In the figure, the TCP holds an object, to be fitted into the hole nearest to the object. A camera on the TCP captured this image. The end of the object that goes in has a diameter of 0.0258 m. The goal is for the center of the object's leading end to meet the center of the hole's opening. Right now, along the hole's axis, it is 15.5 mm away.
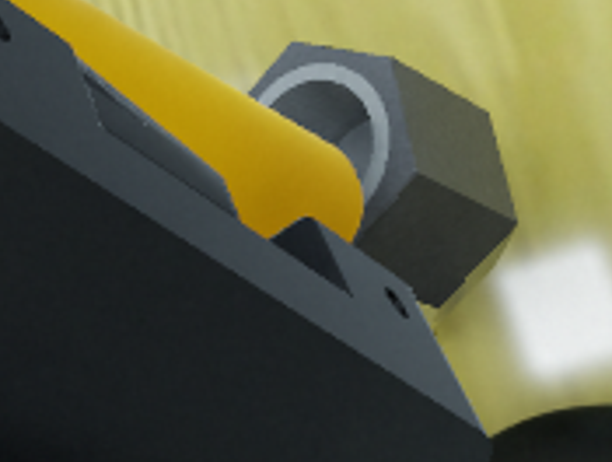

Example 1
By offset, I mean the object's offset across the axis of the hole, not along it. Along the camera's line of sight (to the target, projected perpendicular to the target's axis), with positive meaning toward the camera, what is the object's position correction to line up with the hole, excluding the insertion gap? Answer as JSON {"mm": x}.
{"mm": -16.6}
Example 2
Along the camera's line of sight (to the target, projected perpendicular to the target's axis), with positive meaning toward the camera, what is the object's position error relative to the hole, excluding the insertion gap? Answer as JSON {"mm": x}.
{"mm": 16.6}
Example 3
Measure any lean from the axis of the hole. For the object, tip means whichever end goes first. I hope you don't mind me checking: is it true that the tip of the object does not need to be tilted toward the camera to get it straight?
No
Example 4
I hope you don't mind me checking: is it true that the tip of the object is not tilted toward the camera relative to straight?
Yes
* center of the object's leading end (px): (306, 206)
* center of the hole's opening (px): (310, 147)
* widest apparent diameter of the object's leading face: 127 px
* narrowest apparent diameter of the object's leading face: 114 px
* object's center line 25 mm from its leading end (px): (237, 174)
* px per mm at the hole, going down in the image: 4.9
